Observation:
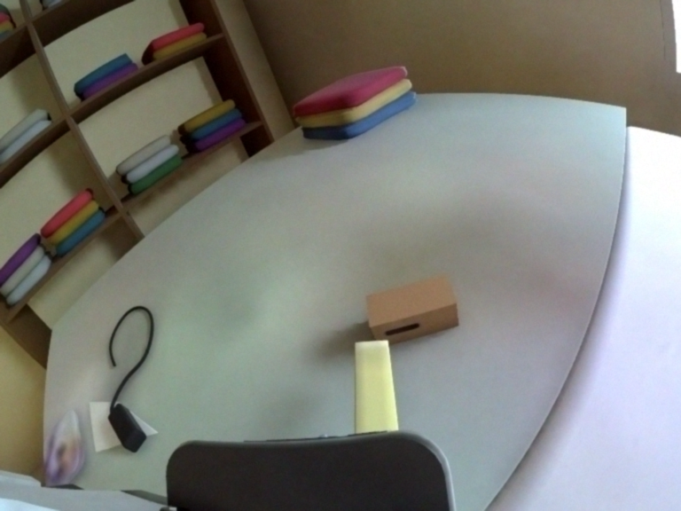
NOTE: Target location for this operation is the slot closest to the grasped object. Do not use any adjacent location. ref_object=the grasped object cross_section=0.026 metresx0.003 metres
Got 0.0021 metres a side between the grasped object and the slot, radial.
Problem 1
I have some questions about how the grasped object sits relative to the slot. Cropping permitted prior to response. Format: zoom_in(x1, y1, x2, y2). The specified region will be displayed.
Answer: zoom_in(290, 280, 490, 480)
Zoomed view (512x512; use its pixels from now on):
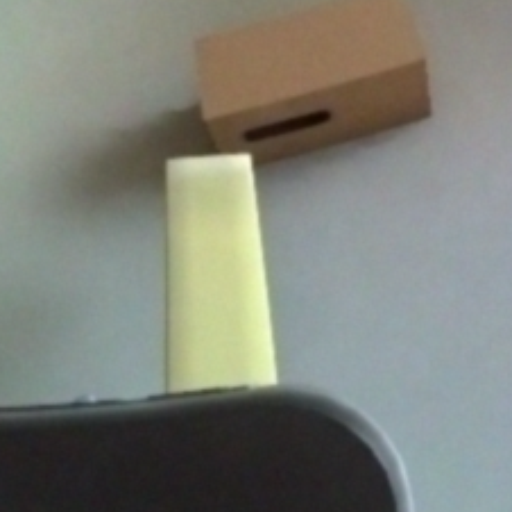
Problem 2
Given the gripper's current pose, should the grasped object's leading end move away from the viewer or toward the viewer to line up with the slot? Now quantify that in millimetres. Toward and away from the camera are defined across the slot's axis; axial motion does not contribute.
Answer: away, 15 mm
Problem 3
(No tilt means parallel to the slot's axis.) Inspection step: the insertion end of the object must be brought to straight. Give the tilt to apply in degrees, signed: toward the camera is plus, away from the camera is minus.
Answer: 12°
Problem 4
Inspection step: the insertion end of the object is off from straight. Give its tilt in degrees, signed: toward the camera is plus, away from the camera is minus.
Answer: -12°
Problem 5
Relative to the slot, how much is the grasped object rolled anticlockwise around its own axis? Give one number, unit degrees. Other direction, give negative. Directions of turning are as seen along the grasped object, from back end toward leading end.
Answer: -13
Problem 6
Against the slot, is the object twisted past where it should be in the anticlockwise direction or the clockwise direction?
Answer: clockwise
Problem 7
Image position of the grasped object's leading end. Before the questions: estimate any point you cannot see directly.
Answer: (207, 160)
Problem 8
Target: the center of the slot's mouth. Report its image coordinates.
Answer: (287, 126)
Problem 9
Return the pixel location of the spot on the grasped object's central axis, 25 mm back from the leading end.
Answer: (211, 218)
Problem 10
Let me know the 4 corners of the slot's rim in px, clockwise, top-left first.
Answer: (241, 131), (328, 108), (332, 120), (246, 143)
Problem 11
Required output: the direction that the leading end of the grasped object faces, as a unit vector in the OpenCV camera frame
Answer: [0.03, -0.44, 0.90]
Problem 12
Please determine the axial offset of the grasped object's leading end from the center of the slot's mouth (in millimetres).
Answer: 19 mm
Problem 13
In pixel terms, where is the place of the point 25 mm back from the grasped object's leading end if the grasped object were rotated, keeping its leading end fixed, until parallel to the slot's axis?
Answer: (215, 228)
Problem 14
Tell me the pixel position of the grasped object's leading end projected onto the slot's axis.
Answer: (296, 172)
